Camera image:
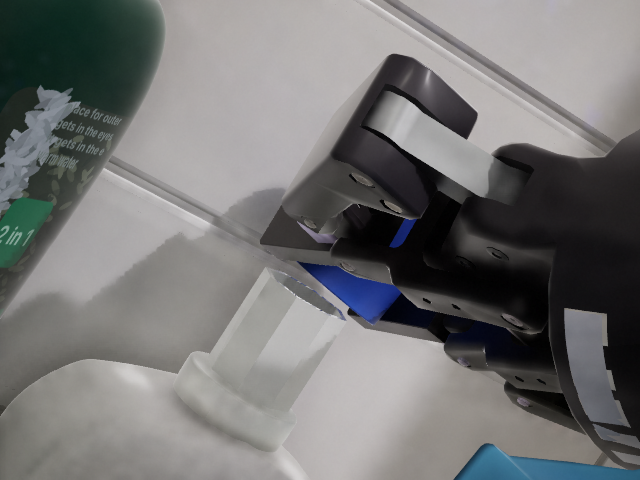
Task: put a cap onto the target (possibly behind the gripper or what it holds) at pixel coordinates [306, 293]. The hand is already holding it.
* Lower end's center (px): (329, 288)
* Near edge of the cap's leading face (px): (329, 290)
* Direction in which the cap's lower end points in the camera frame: [-0.65, 0.76, 0.02]
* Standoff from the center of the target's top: 3 mm
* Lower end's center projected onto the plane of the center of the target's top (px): (322, 298)

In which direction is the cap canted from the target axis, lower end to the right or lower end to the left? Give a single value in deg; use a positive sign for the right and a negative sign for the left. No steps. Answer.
-7

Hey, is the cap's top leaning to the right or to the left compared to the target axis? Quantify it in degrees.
Right, 7°

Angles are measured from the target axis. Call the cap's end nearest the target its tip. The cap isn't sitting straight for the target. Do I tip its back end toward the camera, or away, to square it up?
Toward

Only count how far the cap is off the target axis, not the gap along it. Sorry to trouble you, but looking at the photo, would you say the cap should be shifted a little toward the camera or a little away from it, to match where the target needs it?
toward

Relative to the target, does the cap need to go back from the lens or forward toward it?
Forward toward the lens, 8 mm.
